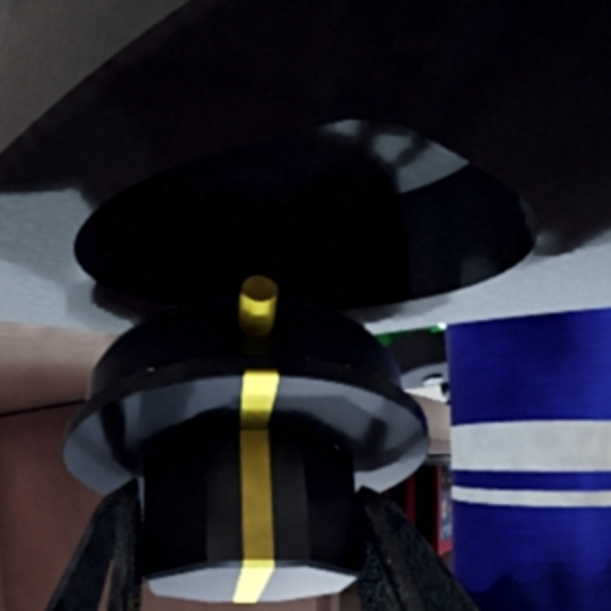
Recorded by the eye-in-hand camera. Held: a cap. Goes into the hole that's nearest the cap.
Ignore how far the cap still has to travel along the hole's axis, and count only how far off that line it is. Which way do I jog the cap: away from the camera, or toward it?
toward

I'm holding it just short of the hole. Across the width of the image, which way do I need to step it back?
To the right.

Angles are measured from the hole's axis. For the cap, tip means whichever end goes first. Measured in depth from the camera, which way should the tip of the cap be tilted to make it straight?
Toward the camera
